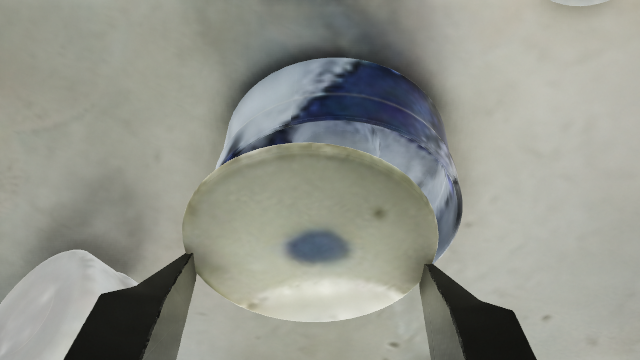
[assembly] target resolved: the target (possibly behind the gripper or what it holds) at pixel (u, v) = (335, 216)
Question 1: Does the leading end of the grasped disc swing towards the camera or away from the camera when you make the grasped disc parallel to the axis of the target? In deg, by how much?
0 deg
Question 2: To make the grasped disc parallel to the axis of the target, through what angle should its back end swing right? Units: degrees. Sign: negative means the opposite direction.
0
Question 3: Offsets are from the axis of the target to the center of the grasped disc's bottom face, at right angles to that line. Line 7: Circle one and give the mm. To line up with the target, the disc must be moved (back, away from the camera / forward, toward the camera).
Back, away from the camera, 5.9 mm
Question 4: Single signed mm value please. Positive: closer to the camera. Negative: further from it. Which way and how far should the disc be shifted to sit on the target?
-5.9
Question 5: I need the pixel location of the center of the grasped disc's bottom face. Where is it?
(310, 237)
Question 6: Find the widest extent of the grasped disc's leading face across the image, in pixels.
254
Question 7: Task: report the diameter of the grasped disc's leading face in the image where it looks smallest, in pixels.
172
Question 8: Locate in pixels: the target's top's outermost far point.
(331, 295)
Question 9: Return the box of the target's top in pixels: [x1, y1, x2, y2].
[209, 116, 463, 294]
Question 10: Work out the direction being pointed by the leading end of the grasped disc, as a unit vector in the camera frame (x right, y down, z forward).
[0.02, -0.68, 0.73]
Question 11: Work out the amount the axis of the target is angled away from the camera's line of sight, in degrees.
45
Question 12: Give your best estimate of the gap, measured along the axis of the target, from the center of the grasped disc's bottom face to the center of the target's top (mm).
12.8
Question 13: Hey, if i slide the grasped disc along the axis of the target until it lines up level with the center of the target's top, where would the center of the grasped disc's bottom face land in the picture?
(311, 198)
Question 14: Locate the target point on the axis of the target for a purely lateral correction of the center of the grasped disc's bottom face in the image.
(334, 255)
